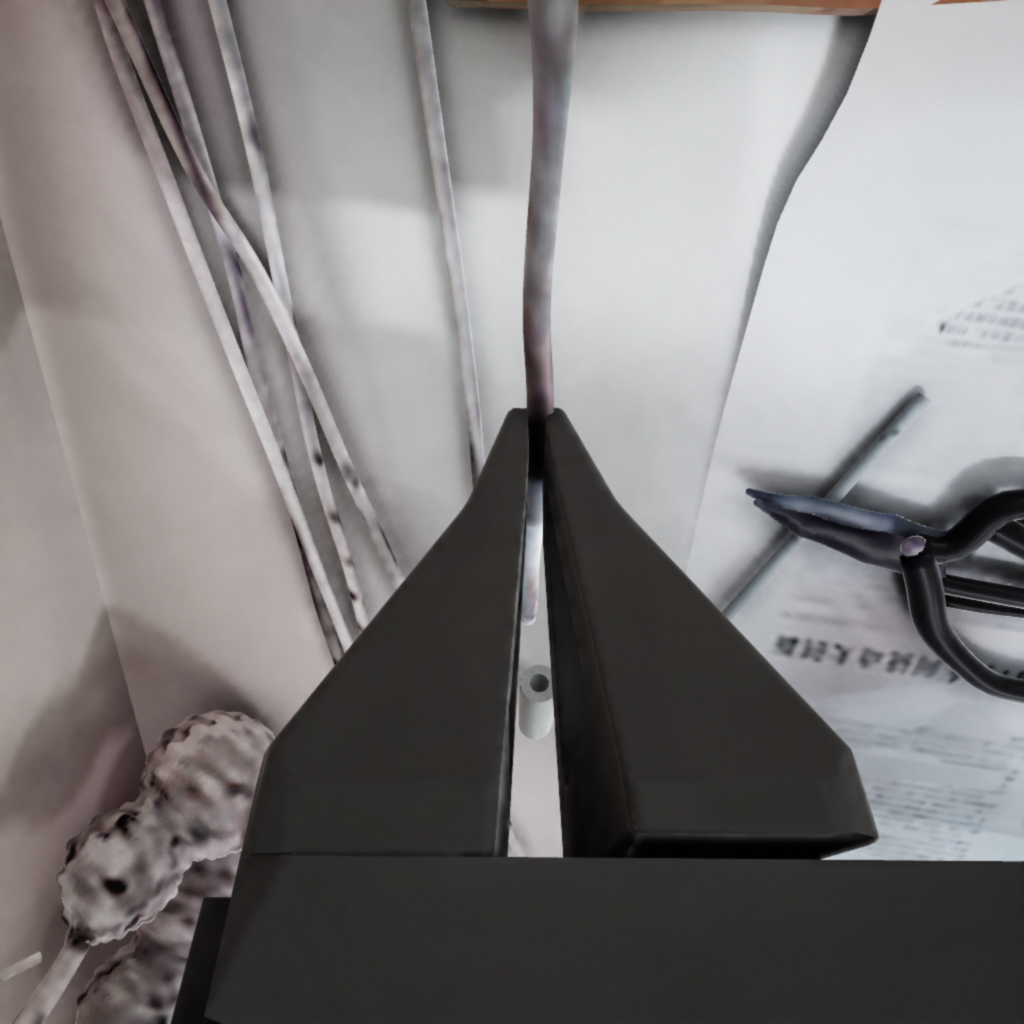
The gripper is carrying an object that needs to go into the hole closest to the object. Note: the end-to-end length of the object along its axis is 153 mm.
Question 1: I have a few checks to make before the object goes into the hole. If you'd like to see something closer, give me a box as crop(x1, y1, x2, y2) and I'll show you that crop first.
crop(440, 550, 630, 740)
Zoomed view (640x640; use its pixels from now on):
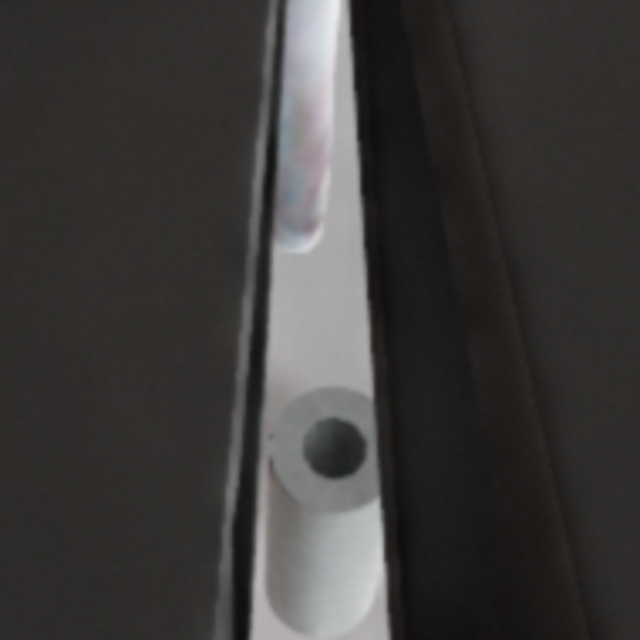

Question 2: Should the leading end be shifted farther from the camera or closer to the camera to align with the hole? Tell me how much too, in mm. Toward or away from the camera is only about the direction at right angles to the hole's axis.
5.6 mm closer

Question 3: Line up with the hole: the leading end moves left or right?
Right

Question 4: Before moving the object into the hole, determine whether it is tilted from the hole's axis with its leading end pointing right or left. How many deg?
1 degree right

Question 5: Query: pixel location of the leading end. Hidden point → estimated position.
[295, 228]

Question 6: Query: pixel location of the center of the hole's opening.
[334, 448]

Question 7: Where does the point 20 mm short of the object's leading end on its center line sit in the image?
[297, 113]

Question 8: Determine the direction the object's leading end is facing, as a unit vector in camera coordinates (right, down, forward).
[0.01, 0.59, 0.81]

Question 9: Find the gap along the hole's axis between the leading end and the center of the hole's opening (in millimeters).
37.0

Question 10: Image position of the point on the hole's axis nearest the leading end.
[352, 294]

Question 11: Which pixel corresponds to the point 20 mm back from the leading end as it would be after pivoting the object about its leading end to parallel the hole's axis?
[301, 115]

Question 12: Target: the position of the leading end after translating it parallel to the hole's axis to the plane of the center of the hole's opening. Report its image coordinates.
[286, 389]
